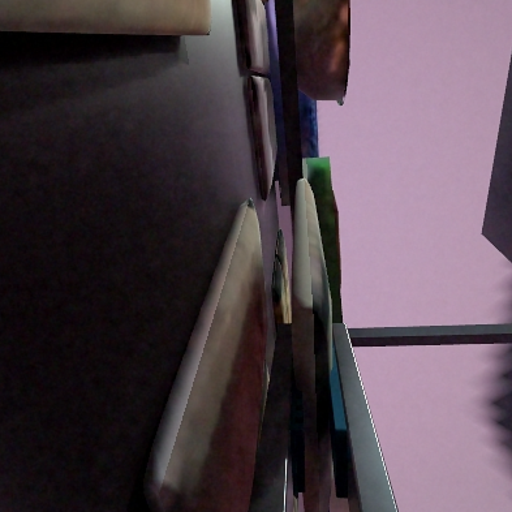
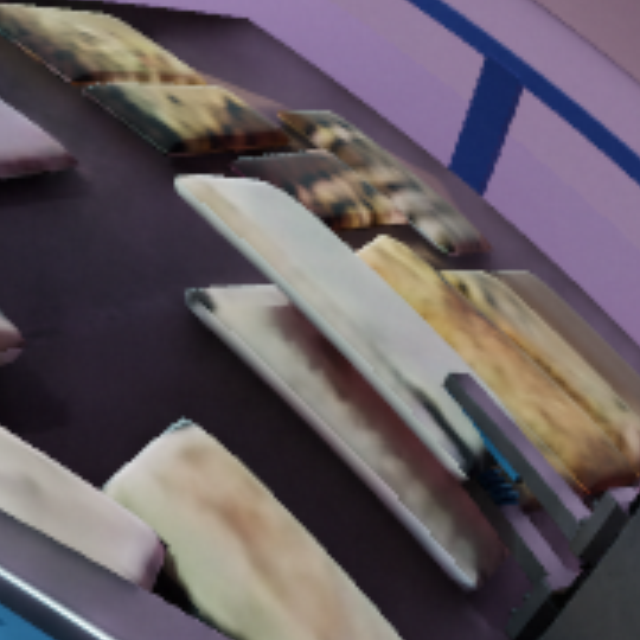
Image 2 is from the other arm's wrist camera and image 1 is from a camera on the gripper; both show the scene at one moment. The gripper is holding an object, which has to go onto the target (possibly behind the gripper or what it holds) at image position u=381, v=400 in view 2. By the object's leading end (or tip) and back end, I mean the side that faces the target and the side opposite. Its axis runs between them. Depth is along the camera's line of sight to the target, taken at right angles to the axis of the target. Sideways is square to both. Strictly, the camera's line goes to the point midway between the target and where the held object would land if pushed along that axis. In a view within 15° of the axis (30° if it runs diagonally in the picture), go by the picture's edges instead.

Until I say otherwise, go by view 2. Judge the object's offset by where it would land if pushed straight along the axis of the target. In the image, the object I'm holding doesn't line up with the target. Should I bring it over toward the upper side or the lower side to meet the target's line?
lower

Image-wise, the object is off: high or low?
High

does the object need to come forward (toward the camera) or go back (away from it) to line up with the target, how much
back, 13.8 mm

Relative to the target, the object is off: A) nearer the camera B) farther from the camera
A

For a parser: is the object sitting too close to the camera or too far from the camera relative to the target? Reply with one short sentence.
It is too close to the camera.
